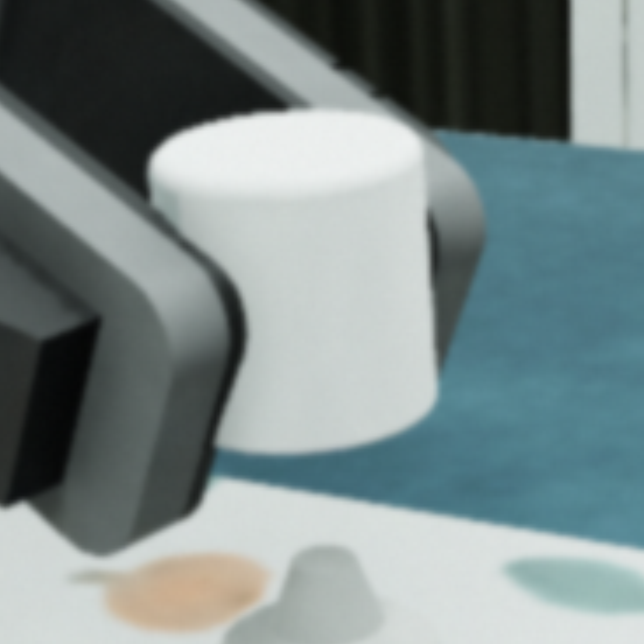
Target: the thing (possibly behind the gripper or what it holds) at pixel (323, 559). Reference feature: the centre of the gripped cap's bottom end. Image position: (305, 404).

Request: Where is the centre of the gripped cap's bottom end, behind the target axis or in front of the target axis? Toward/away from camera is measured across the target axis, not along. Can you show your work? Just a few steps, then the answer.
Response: Bottom at (305, 404), target at (323, 559)
Gap along the axis ≈ 9.9 mm
Pushed straight on, it lands at (313, 537)
Its miss has a component of 23.0 px away from the viewer
Scale that way ≈ 6.42 px/mm
Offset = 23.0 / 6.42 = 3.6 mm
Final answer: Behind
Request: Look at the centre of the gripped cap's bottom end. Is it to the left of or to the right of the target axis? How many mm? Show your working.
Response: Bottom at (305, 404), target at (323, 559)
Gap along the axis ≈ 9.9 mm
Pushed straight on, it lands at (313, 537)
Its miss has a component of 9.3 px to the left
Scale that way ≈ 14.64 px/mm
Offset = 9.3 / 14.64 = 0.6 mm
Final answer: 0.6 mm left
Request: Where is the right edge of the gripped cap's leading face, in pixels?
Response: (436, 394)
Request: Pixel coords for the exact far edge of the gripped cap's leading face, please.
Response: (302, 358)
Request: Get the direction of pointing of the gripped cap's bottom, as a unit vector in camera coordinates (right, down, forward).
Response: [0.06, 0.93, 0.35]
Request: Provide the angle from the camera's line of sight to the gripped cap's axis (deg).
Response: 68
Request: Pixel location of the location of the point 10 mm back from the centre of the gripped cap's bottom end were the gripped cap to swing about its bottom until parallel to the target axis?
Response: (296, 264)
